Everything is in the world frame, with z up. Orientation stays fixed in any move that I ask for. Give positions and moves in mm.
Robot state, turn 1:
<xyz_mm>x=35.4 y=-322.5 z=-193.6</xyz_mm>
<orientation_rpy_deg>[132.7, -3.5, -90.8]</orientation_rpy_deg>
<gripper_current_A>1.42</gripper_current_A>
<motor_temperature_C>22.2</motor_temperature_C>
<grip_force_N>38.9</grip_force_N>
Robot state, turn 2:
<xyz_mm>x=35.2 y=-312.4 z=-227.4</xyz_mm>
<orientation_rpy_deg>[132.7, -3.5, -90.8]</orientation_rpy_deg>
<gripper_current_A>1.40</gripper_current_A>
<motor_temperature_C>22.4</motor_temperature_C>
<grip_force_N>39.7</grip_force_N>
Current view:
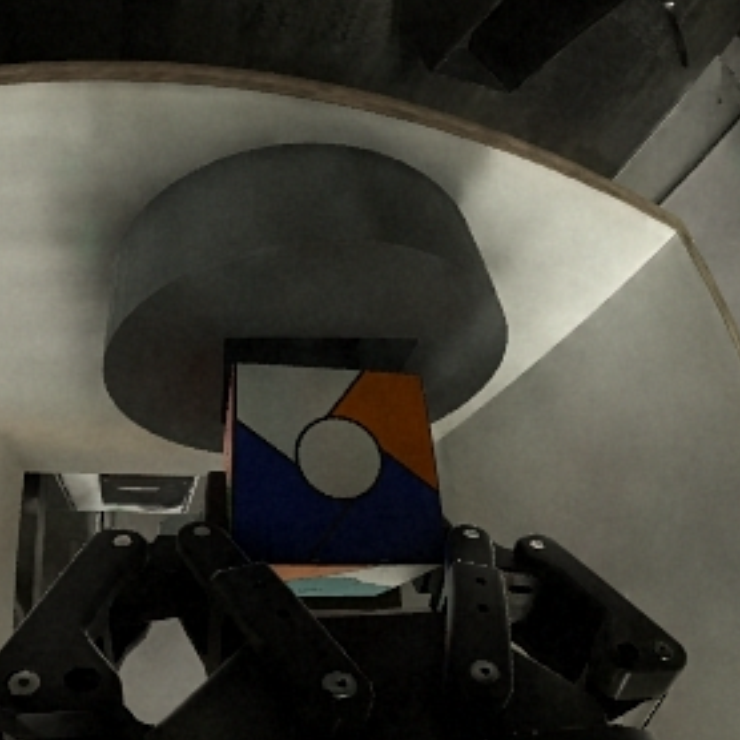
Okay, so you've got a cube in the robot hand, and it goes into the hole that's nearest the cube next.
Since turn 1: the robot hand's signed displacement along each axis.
x=-0.2 y=10.1 z=-33.8
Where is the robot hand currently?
x=35.2 y=-312.4 z=-227.4
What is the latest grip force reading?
39.7 N
